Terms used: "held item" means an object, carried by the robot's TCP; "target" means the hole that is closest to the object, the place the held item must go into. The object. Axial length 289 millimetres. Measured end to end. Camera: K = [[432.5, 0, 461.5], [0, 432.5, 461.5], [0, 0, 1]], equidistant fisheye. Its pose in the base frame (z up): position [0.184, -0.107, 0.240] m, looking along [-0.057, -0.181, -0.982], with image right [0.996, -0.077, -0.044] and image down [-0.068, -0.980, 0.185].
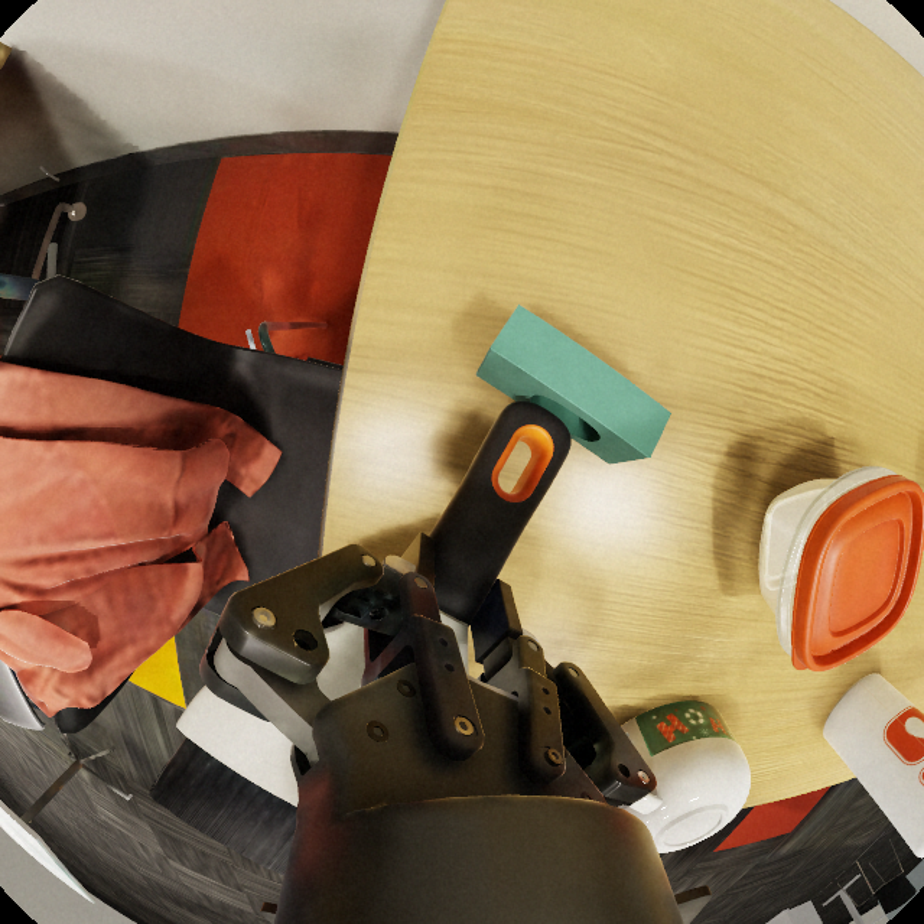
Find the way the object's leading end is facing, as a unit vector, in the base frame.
[0.57, 0.76, -0.31]
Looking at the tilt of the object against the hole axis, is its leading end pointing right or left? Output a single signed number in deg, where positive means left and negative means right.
0
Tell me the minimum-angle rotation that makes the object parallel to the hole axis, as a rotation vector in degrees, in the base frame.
[0, 0, 0]
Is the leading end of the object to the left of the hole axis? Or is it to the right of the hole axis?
Left
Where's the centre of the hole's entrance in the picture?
[564, 418]
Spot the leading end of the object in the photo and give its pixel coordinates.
[546, 413]
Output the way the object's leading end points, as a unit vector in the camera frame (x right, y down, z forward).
[0.53, -0.84, 0.13]
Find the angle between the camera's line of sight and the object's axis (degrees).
71°
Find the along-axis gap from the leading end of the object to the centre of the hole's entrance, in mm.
1.8 mm
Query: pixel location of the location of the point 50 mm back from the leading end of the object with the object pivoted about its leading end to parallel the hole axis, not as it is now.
[492, 504]
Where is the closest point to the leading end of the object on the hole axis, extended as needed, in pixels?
[563, 422]
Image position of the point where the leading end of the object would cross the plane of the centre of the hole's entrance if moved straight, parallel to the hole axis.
[548, 410]
